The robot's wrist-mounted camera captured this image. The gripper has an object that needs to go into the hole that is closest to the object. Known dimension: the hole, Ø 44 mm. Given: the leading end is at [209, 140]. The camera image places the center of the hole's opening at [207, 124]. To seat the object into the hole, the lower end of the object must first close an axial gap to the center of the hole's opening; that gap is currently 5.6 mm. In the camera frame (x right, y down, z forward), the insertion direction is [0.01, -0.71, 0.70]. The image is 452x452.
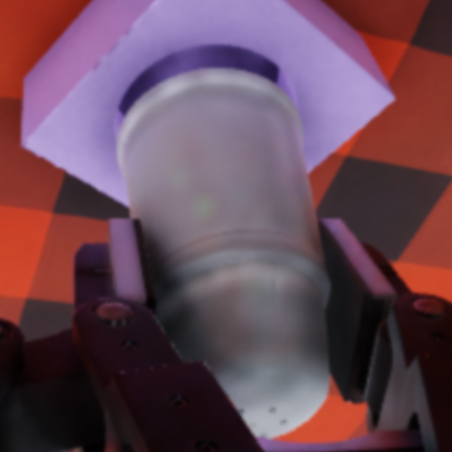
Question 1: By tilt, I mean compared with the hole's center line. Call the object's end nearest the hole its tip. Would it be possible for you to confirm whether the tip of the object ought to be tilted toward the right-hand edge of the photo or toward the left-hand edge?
It ought to be tilted toward the left-hand edge.

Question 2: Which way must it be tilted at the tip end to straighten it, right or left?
left

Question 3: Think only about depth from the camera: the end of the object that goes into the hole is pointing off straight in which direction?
Toward the camera

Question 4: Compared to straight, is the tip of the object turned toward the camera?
Yes

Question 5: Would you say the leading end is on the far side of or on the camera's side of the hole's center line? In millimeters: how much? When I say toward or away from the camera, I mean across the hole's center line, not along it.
0.3 mm to the far side

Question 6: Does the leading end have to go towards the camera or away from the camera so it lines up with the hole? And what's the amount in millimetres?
0.3 mm towards
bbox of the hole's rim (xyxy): [115, 44, 297, 193]
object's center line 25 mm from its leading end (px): [223, 220]
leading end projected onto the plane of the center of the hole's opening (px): [206, 125]
